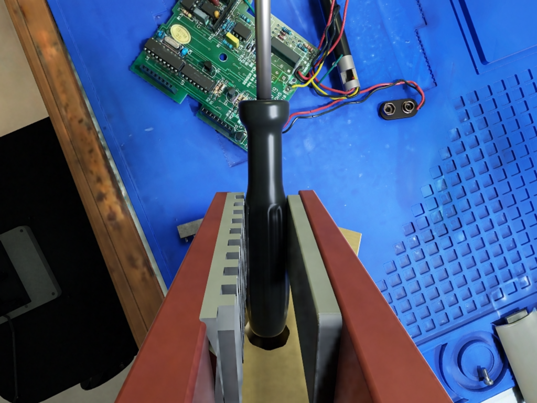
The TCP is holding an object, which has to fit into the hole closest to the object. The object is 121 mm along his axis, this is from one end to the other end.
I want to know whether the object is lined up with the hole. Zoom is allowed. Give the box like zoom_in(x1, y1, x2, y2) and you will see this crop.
zoom_in(140, 140, 380, 380)
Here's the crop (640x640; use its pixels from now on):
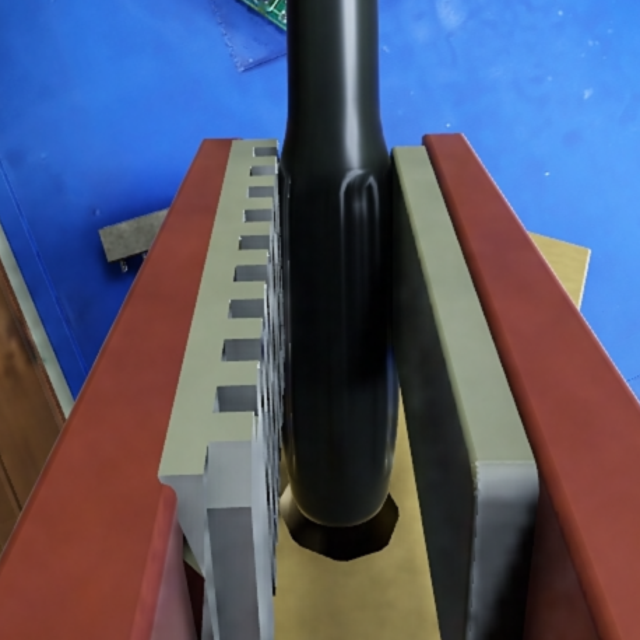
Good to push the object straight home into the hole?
No. Tilt the object's tail end 8° right and 6° toward the camera, pivoting on its leading end. Move the object 2 mm away from the camera. Then slide it straight in.
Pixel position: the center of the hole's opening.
(339, 508)
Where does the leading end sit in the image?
(340, 502)
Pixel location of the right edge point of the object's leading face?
(386, 505)
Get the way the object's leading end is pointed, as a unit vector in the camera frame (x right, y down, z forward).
[0.01, 0.95, 0.32]
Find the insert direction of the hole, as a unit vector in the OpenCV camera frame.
[-0.12, 0.90, 0.43]
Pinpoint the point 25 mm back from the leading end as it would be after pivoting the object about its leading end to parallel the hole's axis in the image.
(374, 299)
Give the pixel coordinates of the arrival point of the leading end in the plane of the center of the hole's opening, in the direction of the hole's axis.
(336, 527)
